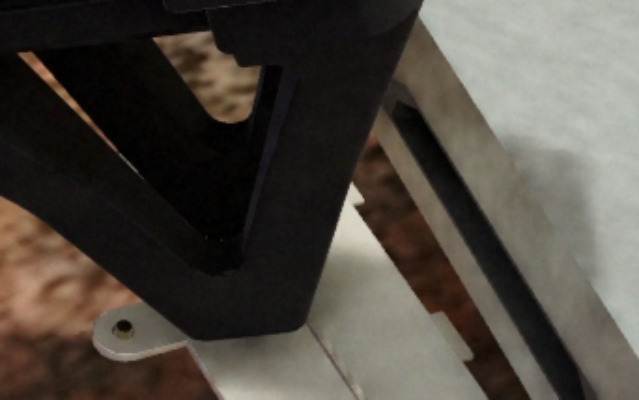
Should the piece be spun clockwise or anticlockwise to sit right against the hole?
anticlockwise
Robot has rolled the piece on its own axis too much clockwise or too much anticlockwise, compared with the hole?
clockwise
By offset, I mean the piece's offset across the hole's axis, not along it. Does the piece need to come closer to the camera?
Yes.
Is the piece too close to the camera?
No.
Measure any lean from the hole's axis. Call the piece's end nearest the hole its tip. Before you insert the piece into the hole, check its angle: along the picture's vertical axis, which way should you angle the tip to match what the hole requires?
Down
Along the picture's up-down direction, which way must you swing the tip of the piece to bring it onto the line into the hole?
Downward
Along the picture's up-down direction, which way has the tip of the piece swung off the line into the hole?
Upward
